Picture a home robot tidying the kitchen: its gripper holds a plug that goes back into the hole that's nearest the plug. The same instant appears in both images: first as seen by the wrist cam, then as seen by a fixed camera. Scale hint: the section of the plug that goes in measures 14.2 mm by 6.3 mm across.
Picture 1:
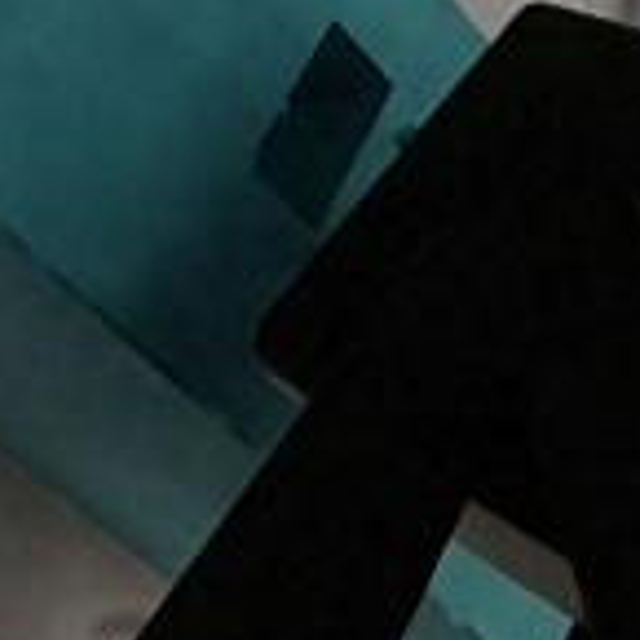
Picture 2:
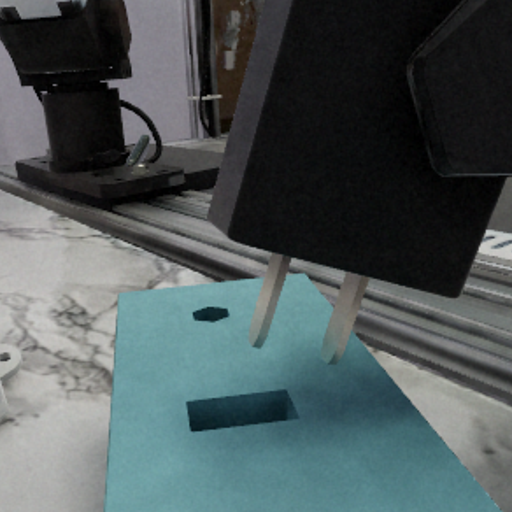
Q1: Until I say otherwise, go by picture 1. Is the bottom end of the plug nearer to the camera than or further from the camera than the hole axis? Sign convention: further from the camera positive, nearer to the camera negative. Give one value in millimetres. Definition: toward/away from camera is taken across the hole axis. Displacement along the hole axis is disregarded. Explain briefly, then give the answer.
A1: Picture 1: leading end at [359, 204], hole at [325, 123]
Picture 2: leading end at [291, 353], hole at [240, 409]
Let g be the gap along the axis, d the offset away from picture 1's camera, and s the offset downward in picture 1
s ≈ 7.3 mm
In picture 1 it looks 1.7 mm out along the axis: 0.68 g + 0.73 d - 0.03 s = 1.7
In picture 2 it looks 8.5 mm across the axis (right is positive): -0.8 d + 0.6 s = 8.5
Solving: g = 8.4 mm, d = -5.1 mm
Answer: -5.1
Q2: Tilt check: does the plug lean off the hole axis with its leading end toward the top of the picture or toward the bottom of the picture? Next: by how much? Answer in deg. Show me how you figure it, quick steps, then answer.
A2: Leading end at [359, 204]
10 mm back along its center line: [431, 237]
If it were straight, that would be at [445, 193]
The difference has a component of 41.1 px toward the bottom of the picture
At about 12.64 px/mm, that's 41.1 / 12.64 = 3.3 mm
Its tail end leans asin(3.3 / 10) = 19° that way, so its leading end points toward the top of the picture
Answer: Up, 19°
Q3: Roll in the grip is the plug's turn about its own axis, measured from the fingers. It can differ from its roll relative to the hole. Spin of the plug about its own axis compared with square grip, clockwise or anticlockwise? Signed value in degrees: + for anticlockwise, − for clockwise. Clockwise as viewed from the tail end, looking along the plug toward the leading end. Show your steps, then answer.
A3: Across its leading end, its midline runs from [304, 269] to [412, 140]
Square in the fingers, that would run from [303, 268] to [413, 141]
So it's rolled about 1° anticlockwise
Answer: 1
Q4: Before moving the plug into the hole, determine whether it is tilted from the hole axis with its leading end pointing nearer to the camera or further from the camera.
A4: Further
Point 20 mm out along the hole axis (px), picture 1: [491, 95]
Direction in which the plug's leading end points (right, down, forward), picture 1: [-0.67, -0.22, 0.71]
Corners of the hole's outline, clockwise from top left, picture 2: [185, 401], [286, 389], [300, 418], [190, 432]
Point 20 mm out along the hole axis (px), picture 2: [234, 294]
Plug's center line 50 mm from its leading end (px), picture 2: [399, 19]
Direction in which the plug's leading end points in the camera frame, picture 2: [-0.26, 0.93, 0.26]
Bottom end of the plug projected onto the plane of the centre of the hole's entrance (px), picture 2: [291, 398]
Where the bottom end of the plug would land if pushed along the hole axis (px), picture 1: [292, 212]
